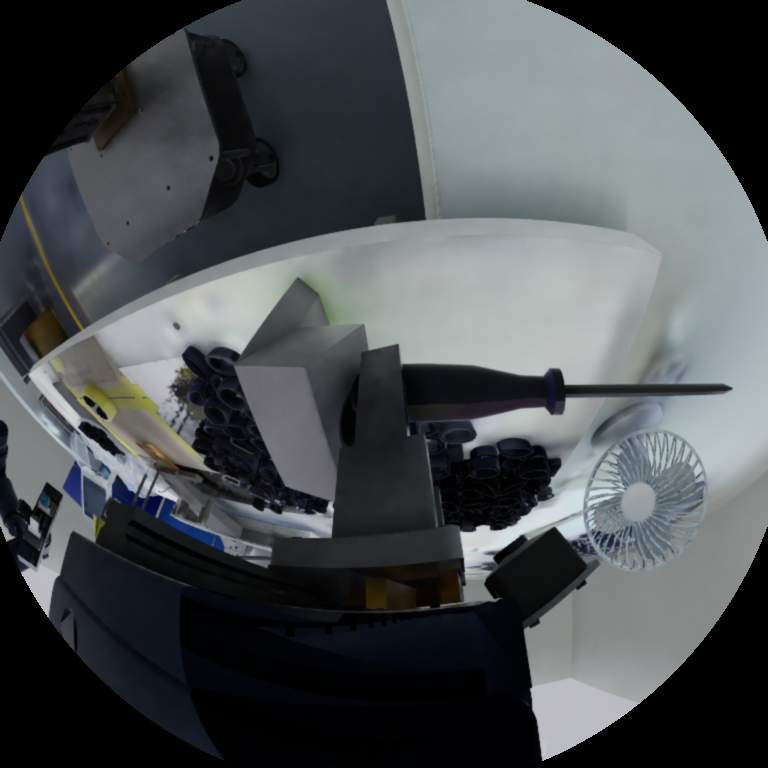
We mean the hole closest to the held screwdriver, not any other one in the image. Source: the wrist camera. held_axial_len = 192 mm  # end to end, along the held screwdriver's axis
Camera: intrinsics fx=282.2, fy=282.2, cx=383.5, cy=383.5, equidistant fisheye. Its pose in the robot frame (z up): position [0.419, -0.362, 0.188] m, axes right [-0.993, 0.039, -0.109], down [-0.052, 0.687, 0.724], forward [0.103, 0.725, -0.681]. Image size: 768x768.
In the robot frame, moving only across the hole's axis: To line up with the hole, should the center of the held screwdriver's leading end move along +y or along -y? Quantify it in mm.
+y, 8.8 mm

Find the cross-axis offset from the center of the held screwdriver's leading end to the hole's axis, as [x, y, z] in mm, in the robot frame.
[0.0, 8.8, 8.9]

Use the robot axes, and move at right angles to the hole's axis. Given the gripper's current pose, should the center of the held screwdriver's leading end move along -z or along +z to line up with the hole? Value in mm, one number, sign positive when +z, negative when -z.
8.9

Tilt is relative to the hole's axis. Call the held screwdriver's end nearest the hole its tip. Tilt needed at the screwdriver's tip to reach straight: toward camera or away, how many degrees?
Toward, 2°

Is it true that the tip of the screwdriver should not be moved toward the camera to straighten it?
No

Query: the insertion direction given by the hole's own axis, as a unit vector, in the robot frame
[0.96, 0.20, -0.20]

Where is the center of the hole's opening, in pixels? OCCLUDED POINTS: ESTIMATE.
(357, 418)

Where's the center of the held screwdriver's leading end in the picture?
(361, 393)

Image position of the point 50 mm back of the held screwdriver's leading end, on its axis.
(467, 393)

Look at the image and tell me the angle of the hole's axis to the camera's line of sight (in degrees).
63°

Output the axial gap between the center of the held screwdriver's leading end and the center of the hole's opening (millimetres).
1.3 mm

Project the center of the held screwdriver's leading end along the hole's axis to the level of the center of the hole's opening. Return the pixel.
(358, 393)
